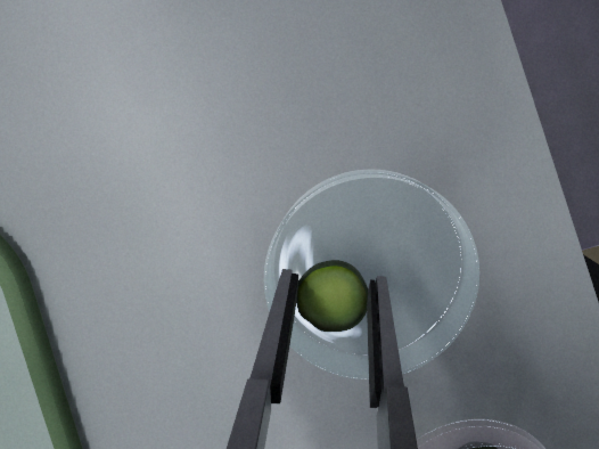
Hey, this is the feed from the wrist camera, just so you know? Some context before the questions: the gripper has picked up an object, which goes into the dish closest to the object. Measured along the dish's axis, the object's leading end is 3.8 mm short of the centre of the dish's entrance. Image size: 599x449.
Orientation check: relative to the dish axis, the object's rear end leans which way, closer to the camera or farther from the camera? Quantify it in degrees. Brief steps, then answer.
If it were straight, the object would be seen about 26° from end-on
It's seen about 26° from end-on
Its rear end leans 26 - 26 = 0°
=> 0°
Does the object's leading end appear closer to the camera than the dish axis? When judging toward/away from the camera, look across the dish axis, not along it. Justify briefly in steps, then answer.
Leading end at (332, 294), dish at (373, 281)
Gap along the axis ≈ 3.8 mm
Pushed straight in, it lands at (332, 291)
Its miss has a component of 4.4 px farther from the camera
Scale that way ≈ 2.1 px/mm
Offset = 4.4 / 2.1 = 2.1 mm
=> no
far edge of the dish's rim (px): (383, 375)
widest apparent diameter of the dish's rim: 209 px
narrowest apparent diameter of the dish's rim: 196 px
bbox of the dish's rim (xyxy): [267, 177, 476, 376]
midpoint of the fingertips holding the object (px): (333, 284)
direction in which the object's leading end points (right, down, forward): [-0.06, -0.16, 0.99]
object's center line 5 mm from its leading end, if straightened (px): (332, 300)
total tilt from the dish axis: 1°
